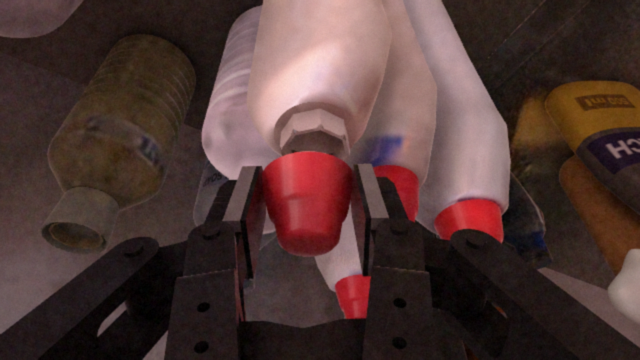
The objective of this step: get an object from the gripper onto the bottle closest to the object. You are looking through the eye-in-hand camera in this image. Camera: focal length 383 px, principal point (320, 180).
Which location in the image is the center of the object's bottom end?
(307, 178)
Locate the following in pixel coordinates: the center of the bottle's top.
(315, 154)
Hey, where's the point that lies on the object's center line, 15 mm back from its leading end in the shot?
(308, 212)
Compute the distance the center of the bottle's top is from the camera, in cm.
15.5 cm
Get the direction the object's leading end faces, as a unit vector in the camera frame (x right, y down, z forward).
[-0.03, -0.82, 0.57]
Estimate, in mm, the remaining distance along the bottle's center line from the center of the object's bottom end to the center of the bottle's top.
13.4 mm
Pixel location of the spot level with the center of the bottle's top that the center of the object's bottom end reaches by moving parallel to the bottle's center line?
(307, 154)
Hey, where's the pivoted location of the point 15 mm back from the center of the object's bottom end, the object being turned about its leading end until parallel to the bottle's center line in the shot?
(307, 209)
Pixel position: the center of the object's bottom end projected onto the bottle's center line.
(316, 178)
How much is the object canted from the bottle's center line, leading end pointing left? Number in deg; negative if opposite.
0.7
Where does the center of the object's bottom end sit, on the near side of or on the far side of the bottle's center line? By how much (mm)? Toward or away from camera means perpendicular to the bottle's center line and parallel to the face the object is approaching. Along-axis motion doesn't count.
Near side, 0.2 mm
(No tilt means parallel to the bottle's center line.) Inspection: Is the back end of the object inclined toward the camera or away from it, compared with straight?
The back end is inclined 7.2° away from the camera.
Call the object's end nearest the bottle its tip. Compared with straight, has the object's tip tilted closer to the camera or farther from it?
Closer to the camera.
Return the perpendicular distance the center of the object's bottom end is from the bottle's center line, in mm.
3.3 mm
